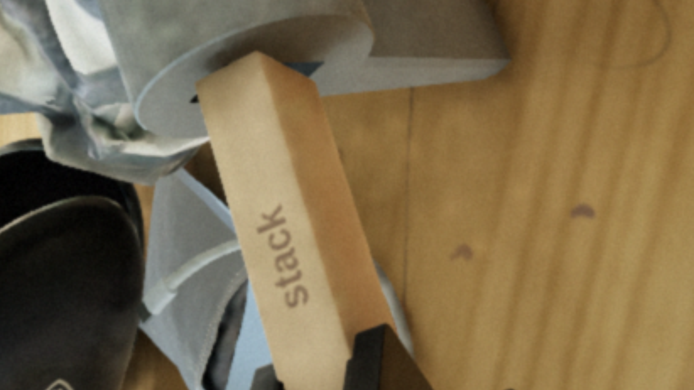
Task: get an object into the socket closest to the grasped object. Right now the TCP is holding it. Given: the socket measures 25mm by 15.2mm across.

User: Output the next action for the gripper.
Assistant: Tilt the object's back end 4 degrees to the right, pivoting on its leading end. Roll it 27 degrees anticlockwise, as seen from its back end. Shift the object 8.6 mm away from the viewer. Then slide it straight in.
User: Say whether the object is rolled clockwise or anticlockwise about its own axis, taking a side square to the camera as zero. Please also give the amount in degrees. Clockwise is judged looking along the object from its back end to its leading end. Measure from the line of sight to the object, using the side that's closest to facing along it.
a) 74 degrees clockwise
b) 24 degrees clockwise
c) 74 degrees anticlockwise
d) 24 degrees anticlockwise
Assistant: d
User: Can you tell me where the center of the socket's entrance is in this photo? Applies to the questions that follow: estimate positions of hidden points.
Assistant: (258, 82)
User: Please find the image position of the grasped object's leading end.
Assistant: (256, 80)
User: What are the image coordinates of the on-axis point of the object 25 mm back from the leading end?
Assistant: (293, 201)
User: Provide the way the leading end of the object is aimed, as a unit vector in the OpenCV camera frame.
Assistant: [-0.29, -0.92, 0.26]
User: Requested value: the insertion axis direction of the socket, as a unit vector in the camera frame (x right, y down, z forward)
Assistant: [-0.35, -0.90, 0.25]
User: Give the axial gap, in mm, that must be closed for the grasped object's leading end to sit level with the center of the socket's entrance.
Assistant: 3.2 mm
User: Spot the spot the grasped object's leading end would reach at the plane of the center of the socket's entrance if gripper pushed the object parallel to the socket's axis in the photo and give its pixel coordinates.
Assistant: (251, 66)
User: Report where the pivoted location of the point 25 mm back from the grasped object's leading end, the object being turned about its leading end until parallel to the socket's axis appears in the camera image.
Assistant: (301, 199)
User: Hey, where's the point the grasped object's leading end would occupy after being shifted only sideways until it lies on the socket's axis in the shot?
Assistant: (263, 95)
